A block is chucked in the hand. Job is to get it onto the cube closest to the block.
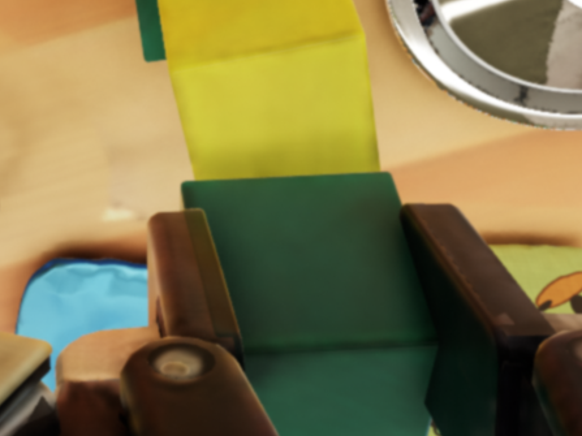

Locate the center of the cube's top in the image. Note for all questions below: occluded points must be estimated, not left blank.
x=280, y=130
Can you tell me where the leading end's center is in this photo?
x=278, y=245
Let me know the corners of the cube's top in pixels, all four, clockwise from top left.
x=169, y=69, x=368, y=33, x=382, y=186, x=201, y=216
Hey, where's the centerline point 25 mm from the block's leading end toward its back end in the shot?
x=312, y=392
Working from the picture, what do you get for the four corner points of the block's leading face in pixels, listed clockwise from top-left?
x=179, y=178, x=391, y=168, x=367, y=306, x=175, y=315
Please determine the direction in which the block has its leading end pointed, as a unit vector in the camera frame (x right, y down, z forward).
[-0.02, -0.60, 0.80]
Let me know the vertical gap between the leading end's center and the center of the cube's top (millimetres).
16.2 mm
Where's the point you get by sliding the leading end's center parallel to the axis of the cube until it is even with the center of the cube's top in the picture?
x=260, y=166
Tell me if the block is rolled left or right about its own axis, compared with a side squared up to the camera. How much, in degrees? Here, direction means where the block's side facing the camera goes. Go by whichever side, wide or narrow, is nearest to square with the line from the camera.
right, 13°
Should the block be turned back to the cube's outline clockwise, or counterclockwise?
counterclockwise
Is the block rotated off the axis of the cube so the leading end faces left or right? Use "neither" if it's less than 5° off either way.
neither
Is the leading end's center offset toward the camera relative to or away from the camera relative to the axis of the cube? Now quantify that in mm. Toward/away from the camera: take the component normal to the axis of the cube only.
away, 6.7 mm
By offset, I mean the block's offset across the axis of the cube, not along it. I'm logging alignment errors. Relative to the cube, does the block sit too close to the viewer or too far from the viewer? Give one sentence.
It sits too far from the viewer.
